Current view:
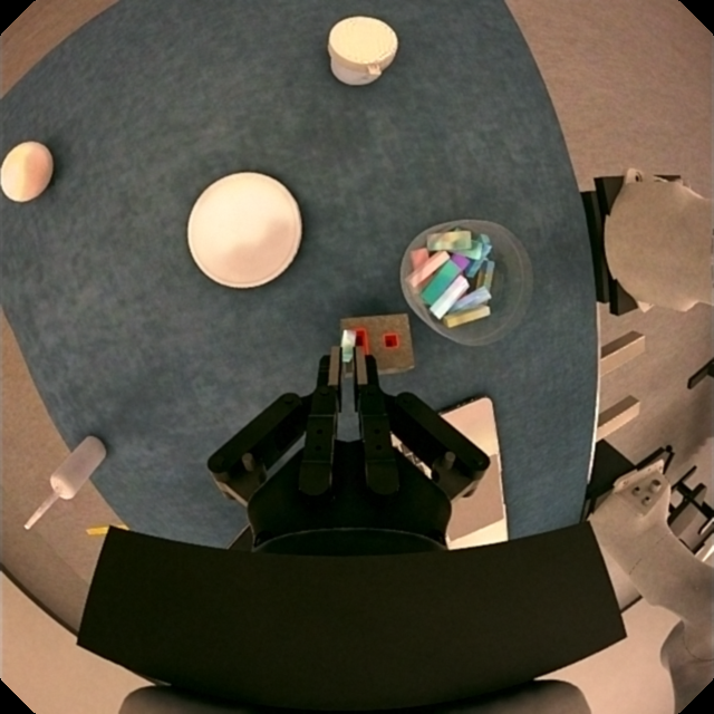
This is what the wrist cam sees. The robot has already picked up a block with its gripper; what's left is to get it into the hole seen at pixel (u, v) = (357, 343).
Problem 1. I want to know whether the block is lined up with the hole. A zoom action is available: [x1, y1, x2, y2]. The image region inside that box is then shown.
[280, 300, 400, 420]
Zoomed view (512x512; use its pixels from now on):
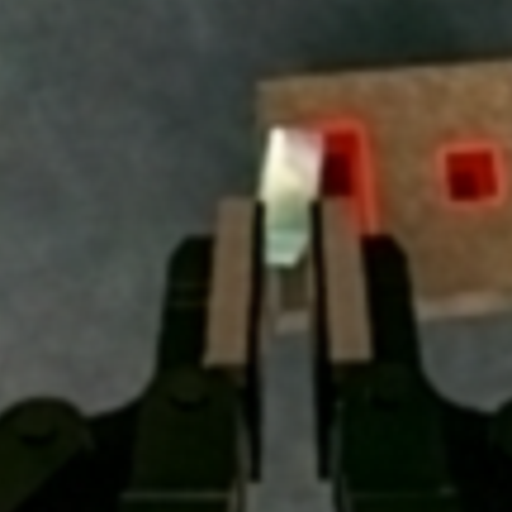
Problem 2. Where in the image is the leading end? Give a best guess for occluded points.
[277, 221]
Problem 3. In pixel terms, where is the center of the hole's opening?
[328, 187]
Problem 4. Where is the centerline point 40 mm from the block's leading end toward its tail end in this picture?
[291, 182]
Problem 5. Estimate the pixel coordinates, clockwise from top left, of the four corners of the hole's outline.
[288, 136], [358, 130], [369, 239], [299, 245]
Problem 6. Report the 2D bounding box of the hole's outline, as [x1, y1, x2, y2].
[288, 130, 369, 245]
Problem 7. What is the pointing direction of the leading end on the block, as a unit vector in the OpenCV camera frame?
[-0.09, 0.13, 0.99]
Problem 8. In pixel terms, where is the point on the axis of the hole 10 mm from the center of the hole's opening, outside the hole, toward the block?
[333, 176]
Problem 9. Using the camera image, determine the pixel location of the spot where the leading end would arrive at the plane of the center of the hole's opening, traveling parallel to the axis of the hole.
[276, 224]
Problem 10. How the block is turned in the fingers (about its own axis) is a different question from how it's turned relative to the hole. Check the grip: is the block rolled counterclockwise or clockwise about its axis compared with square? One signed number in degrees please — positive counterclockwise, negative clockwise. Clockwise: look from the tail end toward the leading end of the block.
-7
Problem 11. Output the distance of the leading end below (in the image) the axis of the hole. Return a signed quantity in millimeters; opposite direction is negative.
+7
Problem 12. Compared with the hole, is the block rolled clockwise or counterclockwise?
clockwise
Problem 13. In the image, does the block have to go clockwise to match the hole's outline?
No.
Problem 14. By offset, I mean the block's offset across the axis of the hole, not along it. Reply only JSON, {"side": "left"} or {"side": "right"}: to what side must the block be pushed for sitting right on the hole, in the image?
{"side": "right"}
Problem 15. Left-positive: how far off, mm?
9 mm
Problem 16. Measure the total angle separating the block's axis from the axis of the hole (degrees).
2 degrees
